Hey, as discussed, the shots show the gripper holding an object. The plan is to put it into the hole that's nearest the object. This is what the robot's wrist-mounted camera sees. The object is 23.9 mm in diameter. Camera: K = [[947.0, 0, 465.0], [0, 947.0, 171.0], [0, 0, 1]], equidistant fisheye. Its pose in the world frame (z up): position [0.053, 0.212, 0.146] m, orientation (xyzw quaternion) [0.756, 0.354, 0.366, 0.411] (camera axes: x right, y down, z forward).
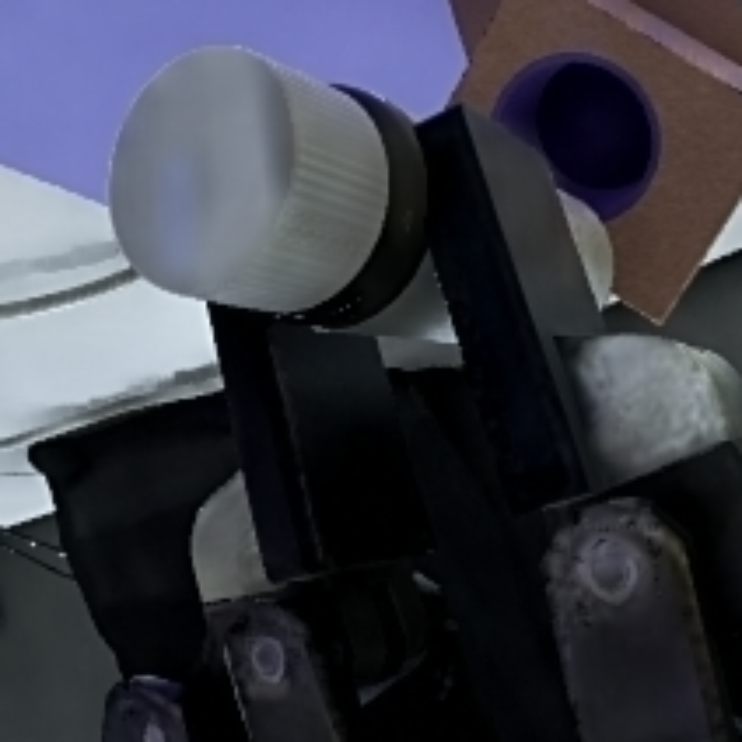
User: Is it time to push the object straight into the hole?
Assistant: No. Tilt the object's back end 8° to the right and 21° toward the bottom of the picture, pivoting on its leading end. Shift the object 16.4 mm toward the top of the picture. Then push it straight in.

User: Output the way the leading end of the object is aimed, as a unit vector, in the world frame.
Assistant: [1.00, -0.04, -0.06]

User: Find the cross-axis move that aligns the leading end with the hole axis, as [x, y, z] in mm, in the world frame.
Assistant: [-6.5, 6.6, -13.6]

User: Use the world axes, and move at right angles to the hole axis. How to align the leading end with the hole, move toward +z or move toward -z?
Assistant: -z

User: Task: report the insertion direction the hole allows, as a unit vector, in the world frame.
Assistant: [0.90, 0.00, -0.43]
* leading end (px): [543, 270]
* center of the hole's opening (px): [573, 140]
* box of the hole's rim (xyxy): [496, 61, 651, 218]
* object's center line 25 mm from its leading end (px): [472, 250]
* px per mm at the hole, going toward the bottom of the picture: 5.7
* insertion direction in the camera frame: [0.32, -0.17, 0.93]
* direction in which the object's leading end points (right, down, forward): [0.44, 0.20, 0.88]

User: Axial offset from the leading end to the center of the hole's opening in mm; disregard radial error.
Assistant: Can't tell exactly when looking along the axis: probably 16 to 33 mm. A look from the side would settle it.
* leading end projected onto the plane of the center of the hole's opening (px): [577, 233]
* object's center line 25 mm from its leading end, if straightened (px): [495, 322]
